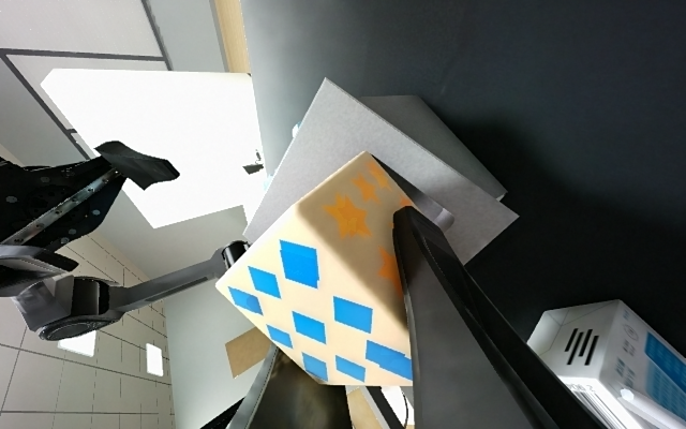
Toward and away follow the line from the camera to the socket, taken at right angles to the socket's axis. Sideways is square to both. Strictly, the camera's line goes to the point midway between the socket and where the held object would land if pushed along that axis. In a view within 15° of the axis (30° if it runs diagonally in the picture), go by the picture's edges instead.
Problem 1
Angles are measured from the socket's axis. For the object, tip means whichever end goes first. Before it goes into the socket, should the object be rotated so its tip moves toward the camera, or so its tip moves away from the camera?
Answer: It should be rotated so its tip moves away from the camera.
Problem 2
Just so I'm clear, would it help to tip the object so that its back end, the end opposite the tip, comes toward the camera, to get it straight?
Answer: Yes
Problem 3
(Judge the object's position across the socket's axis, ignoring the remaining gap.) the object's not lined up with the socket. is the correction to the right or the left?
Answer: to the right
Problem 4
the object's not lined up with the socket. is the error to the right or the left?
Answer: to the left
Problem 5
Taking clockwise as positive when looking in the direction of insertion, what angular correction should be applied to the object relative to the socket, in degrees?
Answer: -13°
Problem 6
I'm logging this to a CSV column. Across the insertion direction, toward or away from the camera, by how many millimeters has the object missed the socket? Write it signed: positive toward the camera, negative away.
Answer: 1
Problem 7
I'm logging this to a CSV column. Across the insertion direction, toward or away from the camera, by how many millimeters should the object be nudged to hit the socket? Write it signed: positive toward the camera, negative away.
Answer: -1
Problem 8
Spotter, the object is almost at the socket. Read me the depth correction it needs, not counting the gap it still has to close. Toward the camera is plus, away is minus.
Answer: -1 mm
